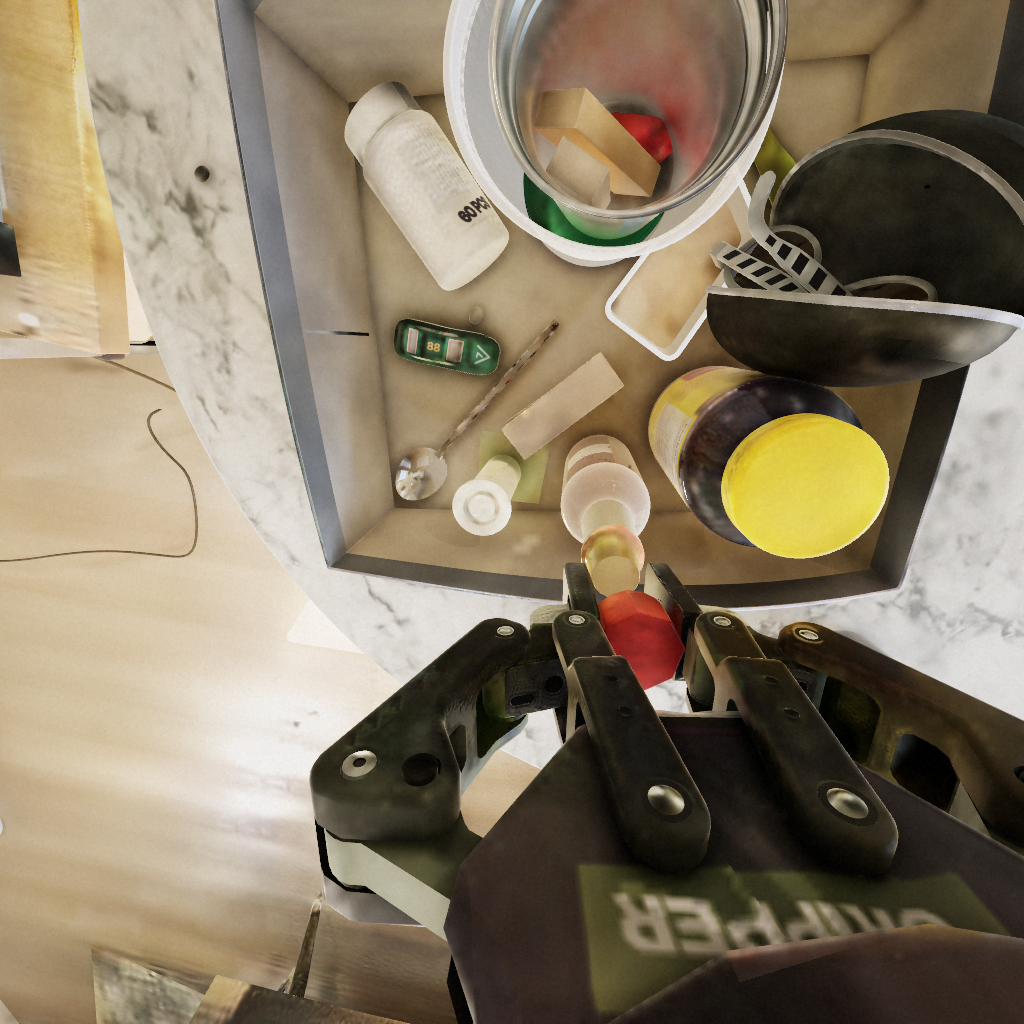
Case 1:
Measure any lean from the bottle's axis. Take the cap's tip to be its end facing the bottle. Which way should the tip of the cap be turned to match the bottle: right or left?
Right
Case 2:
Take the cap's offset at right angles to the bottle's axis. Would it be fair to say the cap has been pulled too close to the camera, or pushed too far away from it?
pulled
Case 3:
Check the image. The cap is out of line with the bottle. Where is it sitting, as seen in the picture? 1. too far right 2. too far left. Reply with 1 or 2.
1
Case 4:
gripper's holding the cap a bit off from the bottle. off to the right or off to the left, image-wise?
to the right
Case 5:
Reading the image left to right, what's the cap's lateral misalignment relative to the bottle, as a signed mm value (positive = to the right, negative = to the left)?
+1.6 mm
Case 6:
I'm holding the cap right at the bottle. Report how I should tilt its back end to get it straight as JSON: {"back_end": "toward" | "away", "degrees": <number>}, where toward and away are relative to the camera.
{"back_end": "away", "degrees": 3.0}
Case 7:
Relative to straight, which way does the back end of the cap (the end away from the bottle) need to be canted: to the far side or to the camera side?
Far side
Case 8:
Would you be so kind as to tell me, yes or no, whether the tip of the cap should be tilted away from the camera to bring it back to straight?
No
